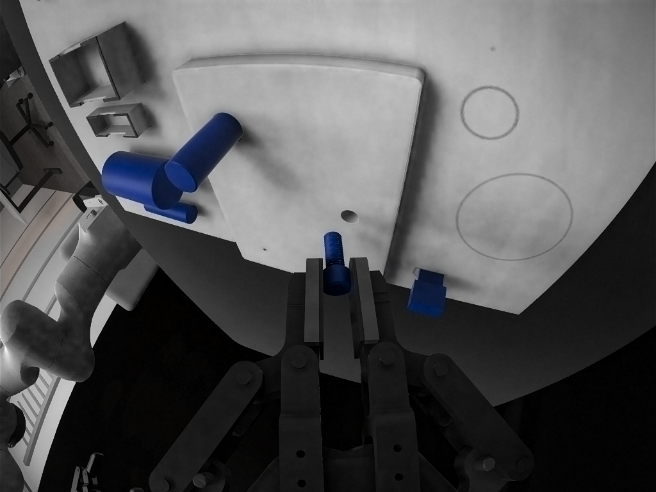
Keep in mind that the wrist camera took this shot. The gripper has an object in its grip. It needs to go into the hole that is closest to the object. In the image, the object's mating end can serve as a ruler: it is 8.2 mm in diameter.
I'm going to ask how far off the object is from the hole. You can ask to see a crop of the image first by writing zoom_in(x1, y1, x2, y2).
zoom_in(280, 200, 400, 320)
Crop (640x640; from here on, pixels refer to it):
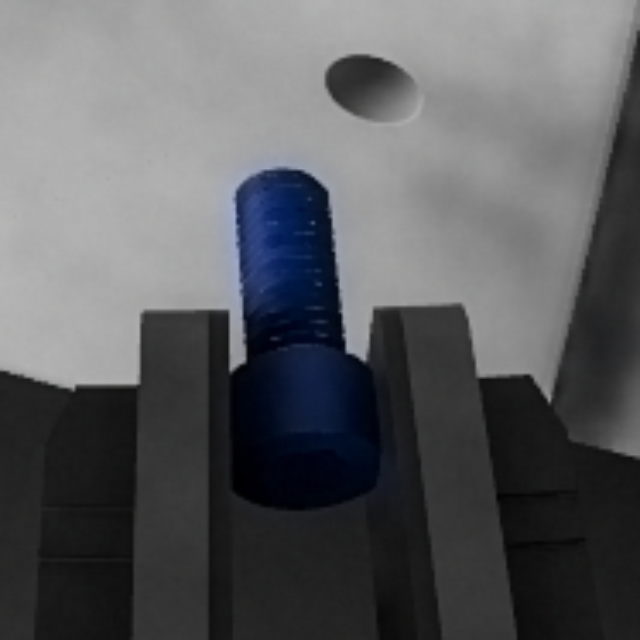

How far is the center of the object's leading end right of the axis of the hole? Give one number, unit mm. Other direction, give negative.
-4.3

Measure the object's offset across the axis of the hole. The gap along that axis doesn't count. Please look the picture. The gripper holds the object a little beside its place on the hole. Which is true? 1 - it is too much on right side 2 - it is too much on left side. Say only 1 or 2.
2

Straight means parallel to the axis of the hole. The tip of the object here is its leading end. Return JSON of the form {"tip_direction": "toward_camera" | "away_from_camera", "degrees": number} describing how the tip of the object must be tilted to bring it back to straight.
{"tip_direction": "toward_camera", "degrees": 7}

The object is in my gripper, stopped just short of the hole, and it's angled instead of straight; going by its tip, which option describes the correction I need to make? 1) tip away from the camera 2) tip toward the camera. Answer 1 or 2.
2

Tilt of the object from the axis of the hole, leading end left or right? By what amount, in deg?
Left, 21°

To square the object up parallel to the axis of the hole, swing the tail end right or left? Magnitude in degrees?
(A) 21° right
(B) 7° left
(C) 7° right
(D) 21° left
D
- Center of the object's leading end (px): [281, 196]
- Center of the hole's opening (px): [373, 91]
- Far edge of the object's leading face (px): [272, 225]
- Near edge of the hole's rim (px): [385, 61]
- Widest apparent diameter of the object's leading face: 95 px
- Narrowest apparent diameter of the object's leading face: 59 px
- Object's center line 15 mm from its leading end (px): [294, 337]
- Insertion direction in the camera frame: [0.31, -0.78, 0.55]
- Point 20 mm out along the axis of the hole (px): [310, 259]
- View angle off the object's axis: 51°
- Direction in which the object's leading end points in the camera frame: [-0.06, -0.79, 0.61]
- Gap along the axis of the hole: 14.4 mm
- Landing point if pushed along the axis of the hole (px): [328, 79]
